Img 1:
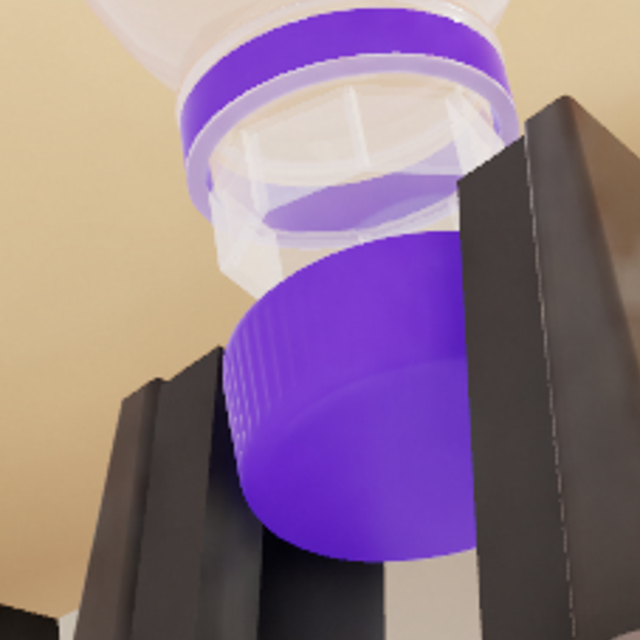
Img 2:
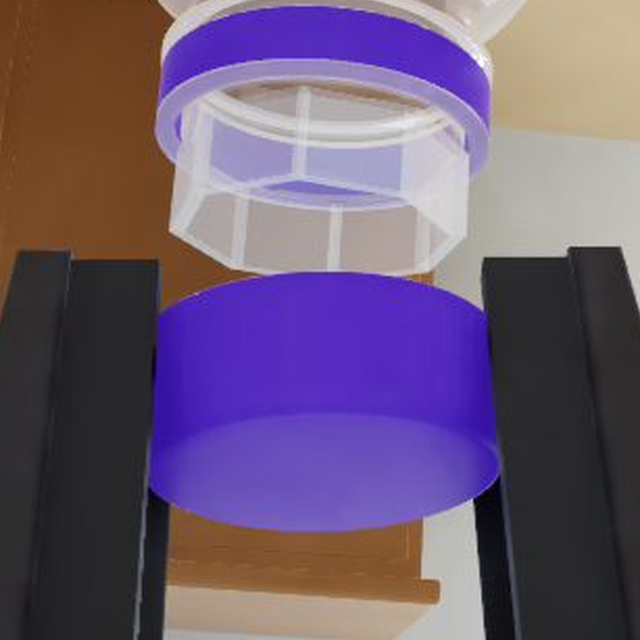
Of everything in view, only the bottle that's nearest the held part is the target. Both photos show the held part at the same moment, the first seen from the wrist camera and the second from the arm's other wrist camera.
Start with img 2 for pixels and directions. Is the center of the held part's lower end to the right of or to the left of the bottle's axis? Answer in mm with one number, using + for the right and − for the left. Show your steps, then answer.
Leading end at (321, 353), bottle at (316, 233)
Gap along the axis ≈ 11.0 mm
Pushed straight on, it lands at (329, 238)
Its miss has a component of 13.3 px to the right
Scale that way ≈ 10.87 px/mm
Offset = 13.3 / 10.87 = 1.2 mm
So: 1.2
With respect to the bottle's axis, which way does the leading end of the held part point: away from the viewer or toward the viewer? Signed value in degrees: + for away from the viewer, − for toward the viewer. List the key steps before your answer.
If it were straight, the held part would be seen about 73° from end-on
It's seen about 66° from end-on
Its tail end leans 73 - 66 = 7° toward the viewer, so its leading end points away from the viewer
So: 7
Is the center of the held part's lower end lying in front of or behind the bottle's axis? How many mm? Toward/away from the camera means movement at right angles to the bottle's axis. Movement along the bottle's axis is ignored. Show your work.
Img 2: leading end at (321, 353), bottle at (316, 233)
Img 1: leading end at (410, 349), bottle at (371, 242)
Let g be the gap along the axis, d the offset away from img 2's camera, and s the offset to the right in img 2
s ≈ 1.2 mm
In img 2 it looks 10.6 mm out along the axis: 0.93 g + 0.36 d = 10.6
In img 1 it looks 1.5 mm across the axis (right is positive): 0.56 d + 0.83 s = 1.5
Solving: g = 11.0 mm, d = 0.9 mm
So: Behind, 0.9 mm
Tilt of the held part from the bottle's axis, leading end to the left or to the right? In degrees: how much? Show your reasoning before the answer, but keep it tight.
Leading end at (321, 353)
10 mm back along its center line: (322, 458)
If it were straight, that would be at (314, 462)
The difference has a component of 8.4 px to the right
At about 11.44 px/mm, that's 8.4 / 11.44 = 0.7 mm
Its tail end leans asin(0.7 / 10) = 4° that way, so its leading end points to the left
So: Left, 4 degrees
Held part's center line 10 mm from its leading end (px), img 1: (429, 447)
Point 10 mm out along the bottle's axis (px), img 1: (391, 341)
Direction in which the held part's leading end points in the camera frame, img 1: [-0.18, -0.69, 0.70]
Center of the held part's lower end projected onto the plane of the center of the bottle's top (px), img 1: (388, 239)
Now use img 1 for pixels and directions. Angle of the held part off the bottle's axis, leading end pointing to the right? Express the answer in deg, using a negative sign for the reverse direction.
1
